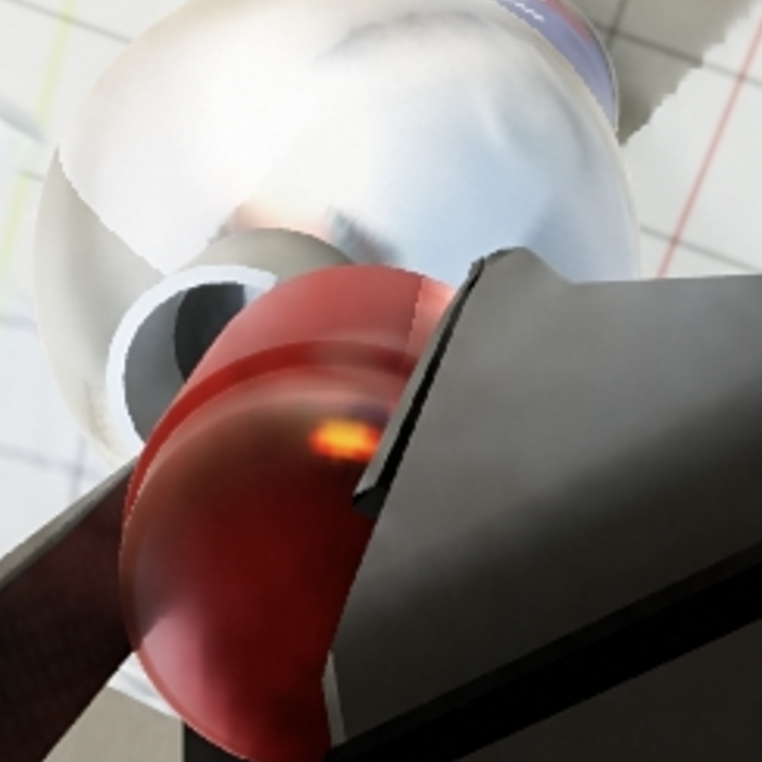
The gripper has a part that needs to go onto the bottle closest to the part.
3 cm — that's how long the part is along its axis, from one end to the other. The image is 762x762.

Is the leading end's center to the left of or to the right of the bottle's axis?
right
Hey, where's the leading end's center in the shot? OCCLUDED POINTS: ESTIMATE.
(368, 428)
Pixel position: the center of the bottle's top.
(229, 390)
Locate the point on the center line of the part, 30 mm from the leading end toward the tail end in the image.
(319, 608)
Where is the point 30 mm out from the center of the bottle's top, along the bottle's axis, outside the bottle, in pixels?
(102, 529)
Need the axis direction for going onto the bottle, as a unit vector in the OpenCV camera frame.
[0.17, -0.23, 0.96]
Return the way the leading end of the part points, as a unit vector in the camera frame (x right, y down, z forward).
[0.09, -0.26, 0.96]
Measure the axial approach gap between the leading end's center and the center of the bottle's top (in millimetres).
6.3 mm
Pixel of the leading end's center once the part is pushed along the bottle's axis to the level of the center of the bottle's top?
(382, 403)
